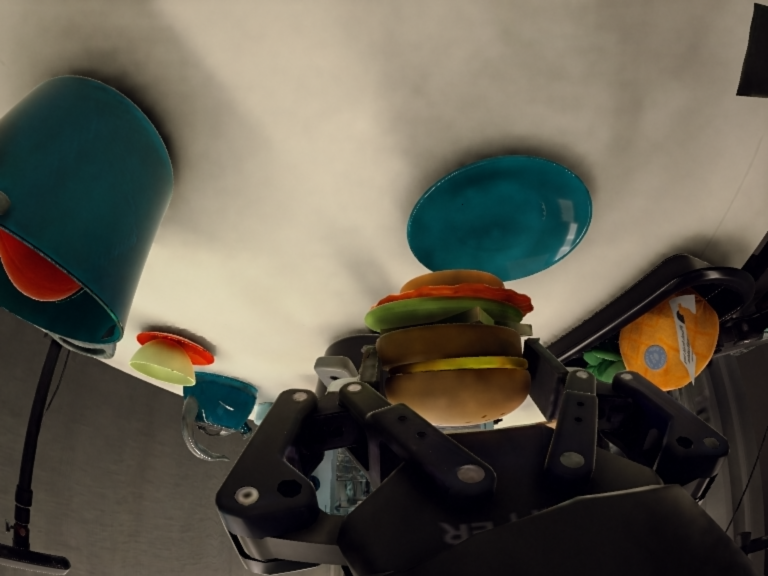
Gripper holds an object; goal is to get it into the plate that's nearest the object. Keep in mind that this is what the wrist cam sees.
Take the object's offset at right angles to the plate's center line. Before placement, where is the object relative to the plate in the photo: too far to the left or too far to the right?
It's too far to the left.
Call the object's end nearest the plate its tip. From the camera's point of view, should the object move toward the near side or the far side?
Toward the near side.
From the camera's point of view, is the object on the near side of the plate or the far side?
The far side.
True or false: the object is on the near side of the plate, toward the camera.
False
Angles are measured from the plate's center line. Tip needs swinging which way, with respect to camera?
Away from the camera.
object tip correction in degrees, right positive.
-3
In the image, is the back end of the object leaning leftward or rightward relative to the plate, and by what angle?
Leftward, 3°
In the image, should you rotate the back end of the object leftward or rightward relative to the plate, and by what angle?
Rightward, 3°
